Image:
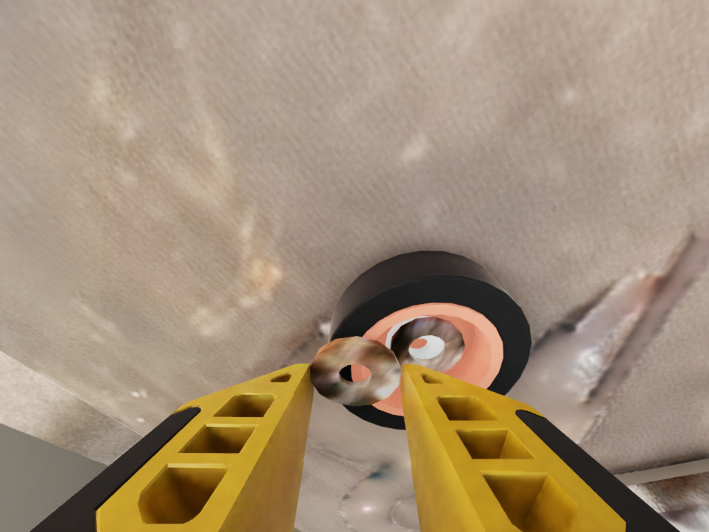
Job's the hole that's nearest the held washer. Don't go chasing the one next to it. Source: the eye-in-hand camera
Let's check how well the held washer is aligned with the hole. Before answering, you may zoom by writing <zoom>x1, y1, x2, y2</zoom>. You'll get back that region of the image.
<zoom>80, 102, 510, 532</zoom>
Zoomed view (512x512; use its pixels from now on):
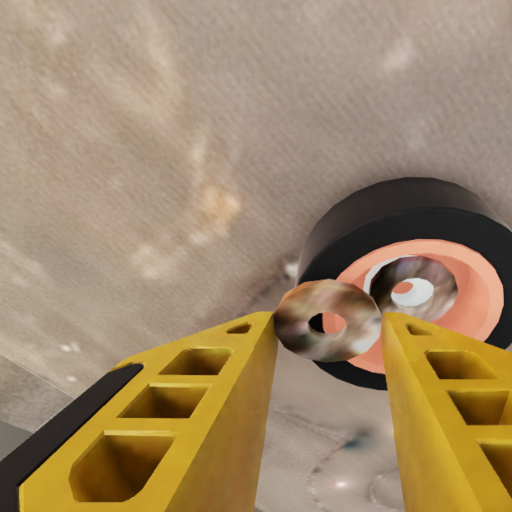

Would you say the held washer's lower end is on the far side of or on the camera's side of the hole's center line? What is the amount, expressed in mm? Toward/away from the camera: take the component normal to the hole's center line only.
4.2 mm to the camera's side

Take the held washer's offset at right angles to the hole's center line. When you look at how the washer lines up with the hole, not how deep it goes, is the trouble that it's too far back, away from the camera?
No

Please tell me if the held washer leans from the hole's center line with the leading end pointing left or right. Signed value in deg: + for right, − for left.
-1
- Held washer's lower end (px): (327, 320)
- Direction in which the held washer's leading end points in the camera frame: [0.01, -0.44, 0.90]
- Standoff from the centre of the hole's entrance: 2.3 mm
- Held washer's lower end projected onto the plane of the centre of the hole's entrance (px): (327, 313)
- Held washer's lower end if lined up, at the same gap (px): (412, 323)
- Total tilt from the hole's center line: 1 degree
